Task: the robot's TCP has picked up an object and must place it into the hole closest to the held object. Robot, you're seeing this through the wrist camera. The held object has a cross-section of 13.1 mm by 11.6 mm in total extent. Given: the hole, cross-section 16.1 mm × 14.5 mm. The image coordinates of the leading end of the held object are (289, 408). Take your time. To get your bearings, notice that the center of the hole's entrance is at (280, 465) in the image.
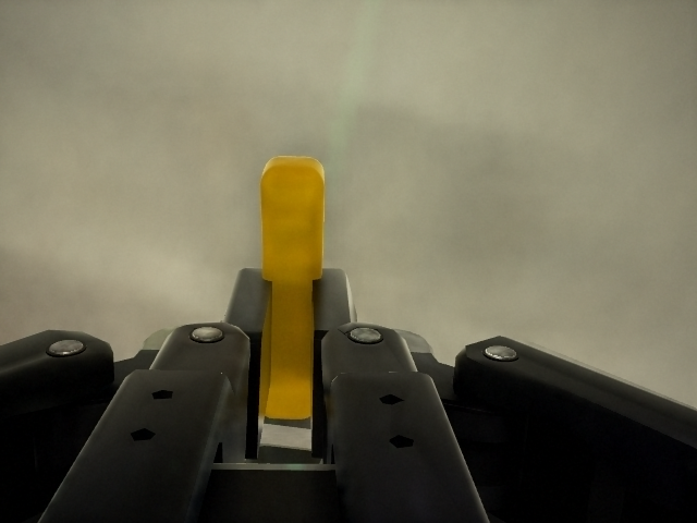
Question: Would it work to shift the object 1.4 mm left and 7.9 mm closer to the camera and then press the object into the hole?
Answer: Not yet. Tilt the object's rear end 11° farther from the camera, pivoting on its leading end. Twist it 11° clockwise, as seen from its rear end. Then make that move, and slide it straight in.

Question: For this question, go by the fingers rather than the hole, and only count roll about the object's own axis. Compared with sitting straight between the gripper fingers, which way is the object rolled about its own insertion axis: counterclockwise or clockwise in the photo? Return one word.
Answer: clockwise

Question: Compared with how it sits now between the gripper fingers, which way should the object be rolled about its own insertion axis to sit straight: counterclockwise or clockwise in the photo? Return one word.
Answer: counterclockwise

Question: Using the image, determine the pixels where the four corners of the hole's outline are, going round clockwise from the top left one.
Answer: (257, 443), (324, 452), (306, 489), (232, 479)

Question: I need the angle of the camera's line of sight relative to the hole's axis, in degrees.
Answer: 63

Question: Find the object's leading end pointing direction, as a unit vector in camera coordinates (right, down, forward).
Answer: [-0.04, 0.91, 0.40]

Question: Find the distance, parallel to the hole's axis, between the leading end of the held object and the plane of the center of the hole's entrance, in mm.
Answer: 8.8 mm

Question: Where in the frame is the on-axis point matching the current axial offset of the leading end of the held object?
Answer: (281, 424)

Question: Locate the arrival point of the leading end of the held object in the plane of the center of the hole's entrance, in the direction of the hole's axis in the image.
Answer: (287, 447)

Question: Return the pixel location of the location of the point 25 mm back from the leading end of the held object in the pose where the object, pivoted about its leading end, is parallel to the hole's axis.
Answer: (292, 290)
